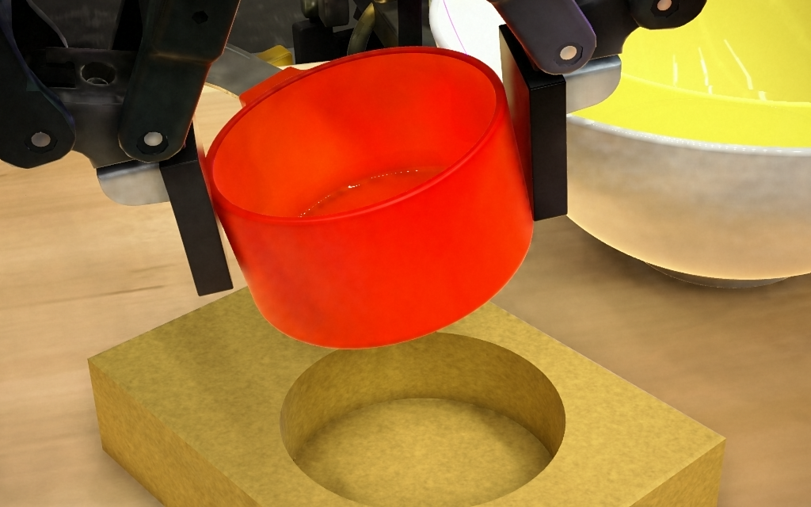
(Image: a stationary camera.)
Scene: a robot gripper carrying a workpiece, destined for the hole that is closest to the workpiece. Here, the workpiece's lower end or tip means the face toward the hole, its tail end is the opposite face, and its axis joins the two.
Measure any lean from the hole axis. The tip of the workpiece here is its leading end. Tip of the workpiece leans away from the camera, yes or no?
Yes

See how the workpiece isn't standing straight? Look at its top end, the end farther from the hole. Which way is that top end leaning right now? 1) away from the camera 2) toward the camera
2

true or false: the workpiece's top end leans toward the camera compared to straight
true

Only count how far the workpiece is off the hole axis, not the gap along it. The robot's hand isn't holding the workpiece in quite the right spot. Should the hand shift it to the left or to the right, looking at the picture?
It should shift it to the right.

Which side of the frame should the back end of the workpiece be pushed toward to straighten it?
Right

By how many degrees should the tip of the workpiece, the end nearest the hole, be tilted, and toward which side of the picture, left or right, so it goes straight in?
14° to the left

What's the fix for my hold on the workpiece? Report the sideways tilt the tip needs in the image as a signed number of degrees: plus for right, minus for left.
-14°

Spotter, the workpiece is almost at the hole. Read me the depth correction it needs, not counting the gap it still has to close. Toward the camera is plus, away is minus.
+7 mm

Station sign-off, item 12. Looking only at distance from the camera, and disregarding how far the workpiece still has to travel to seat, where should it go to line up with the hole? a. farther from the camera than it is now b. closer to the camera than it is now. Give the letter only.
b

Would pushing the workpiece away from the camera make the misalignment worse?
Yes
